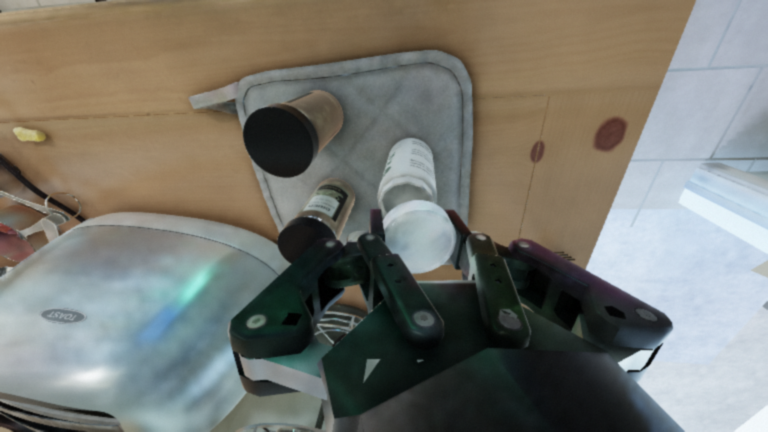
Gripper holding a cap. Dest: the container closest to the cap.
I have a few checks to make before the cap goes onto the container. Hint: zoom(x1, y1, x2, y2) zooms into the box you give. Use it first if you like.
zoom(340, 130, 490, 280)
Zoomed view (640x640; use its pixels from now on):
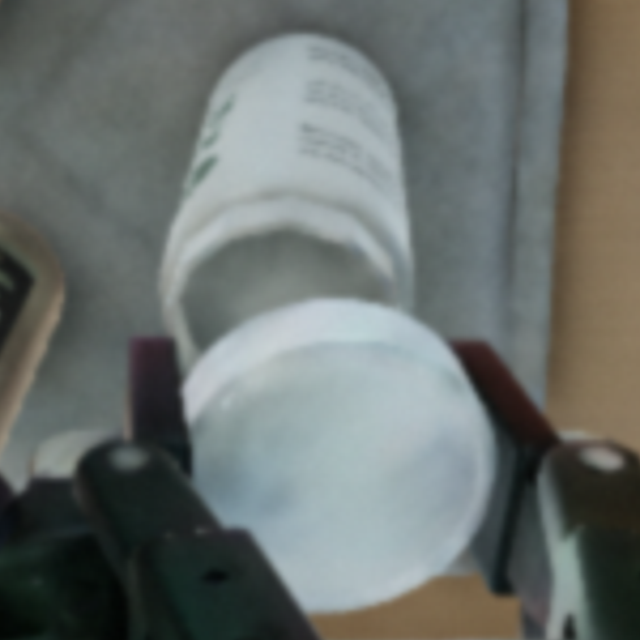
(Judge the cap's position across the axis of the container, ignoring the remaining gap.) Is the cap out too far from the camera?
Yes
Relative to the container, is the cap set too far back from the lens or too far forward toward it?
Too far back from the lens, 3.9 mm.
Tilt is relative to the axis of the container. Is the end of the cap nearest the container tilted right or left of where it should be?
left
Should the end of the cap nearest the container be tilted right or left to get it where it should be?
right
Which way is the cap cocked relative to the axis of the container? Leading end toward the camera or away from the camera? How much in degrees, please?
4° away
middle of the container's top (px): [281, 328]
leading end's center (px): [322, 437]
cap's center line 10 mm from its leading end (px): [334, 477]
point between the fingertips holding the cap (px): [300, 391]
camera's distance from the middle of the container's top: 17.6 cm
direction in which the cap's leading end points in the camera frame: [-0.05, -0.47, 0.88]
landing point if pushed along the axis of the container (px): [323, 351]
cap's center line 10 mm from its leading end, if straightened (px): [322, 481]
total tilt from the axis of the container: 10°
